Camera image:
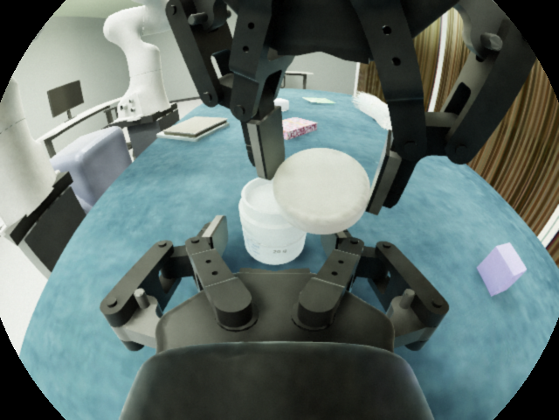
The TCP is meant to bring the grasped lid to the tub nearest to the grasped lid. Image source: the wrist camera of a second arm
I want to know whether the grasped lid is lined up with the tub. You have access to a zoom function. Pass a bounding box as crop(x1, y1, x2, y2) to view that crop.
crop(140, 100, 410, 370)
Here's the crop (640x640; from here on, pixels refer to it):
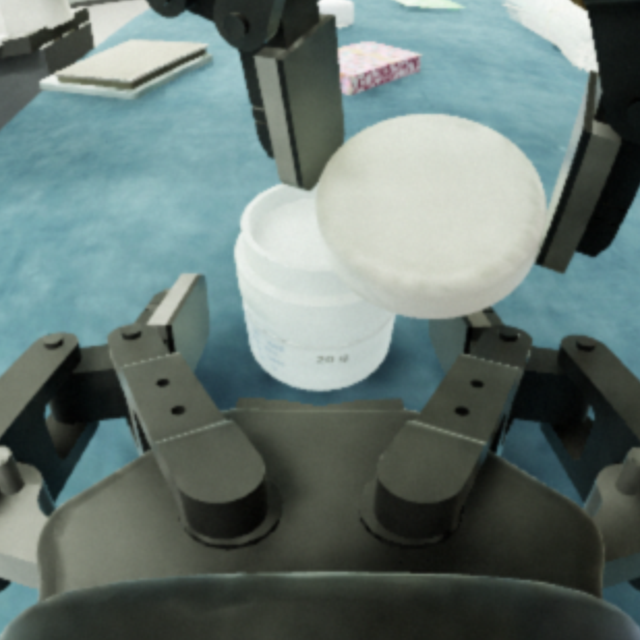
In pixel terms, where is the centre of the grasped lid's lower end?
x=430, y=218
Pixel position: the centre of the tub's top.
x=321, y=218
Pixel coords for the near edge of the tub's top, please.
x=308, y=270
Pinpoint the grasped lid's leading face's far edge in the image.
x=425, y=141
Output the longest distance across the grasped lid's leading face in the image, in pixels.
220 px
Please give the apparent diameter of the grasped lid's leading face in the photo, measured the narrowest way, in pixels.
177 px
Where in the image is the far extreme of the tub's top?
x=330, y=178
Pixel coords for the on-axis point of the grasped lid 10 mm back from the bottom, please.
x=431, y=192
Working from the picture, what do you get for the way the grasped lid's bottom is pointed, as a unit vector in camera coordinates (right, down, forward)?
[0.13, 0.54, 0.83]
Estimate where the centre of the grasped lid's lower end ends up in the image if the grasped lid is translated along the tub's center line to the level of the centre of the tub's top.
x=425, y=247
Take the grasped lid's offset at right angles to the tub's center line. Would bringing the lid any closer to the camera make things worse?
Yes
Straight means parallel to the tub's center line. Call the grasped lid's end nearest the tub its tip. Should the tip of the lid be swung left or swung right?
It should be swung left.
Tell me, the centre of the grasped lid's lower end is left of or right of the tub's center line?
right
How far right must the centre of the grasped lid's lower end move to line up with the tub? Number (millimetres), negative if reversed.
-28.4
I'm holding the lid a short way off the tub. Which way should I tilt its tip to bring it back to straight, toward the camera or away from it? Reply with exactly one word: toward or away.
toward
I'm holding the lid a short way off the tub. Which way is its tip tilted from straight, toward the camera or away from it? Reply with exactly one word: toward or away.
away
